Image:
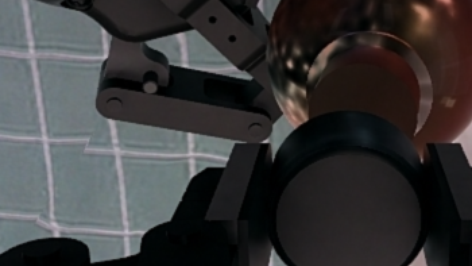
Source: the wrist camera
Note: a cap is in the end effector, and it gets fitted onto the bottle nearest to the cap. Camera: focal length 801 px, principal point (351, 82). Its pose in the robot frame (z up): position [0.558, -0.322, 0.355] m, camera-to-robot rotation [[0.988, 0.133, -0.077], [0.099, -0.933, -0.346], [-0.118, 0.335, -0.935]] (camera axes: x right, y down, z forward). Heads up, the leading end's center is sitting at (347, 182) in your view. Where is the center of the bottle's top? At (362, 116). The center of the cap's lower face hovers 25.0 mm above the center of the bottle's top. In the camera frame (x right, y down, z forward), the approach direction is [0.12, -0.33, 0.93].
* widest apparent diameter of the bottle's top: 111 px
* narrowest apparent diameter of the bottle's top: 102 px
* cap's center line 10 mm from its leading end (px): (347, 205)
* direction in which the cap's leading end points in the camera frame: [-0.02, -0.31, 0.95]
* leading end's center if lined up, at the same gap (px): (349, 163)
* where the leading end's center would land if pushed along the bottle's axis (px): (360, 132)
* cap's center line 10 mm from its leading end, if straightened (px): (340, 206)

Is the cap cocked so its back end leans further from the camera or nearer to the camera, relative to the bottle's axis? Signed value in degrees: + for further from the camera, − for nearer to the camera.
-3

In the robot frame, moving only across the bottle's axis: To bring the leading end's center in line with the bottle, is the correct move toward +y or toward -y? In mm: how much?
4 mm +y

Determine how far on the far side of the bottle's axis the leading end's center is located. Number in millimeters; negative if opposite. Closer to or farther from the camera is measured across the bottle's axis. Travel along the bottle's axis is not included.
4

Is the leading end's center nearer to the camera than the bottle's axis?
no

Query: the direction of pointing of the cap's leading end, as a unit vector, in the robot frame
[-0.14, -0.04, -0.99]

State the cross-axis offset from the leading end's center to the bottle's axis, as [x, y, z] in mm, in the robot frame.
[0.0, 4.1, 0.0]

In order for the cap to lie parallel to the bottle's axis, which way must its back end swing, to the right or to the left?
left

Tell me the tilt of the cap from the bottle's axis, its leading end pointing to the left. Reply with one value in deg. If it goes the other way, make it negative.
7
